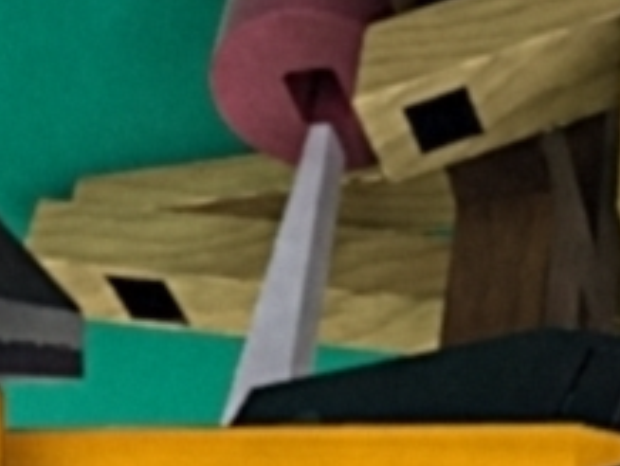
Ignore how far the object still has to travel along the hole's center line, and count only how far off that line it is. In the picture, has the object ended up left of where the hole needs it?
No
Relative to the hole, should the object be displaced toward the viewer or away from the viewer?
Toward the viewer
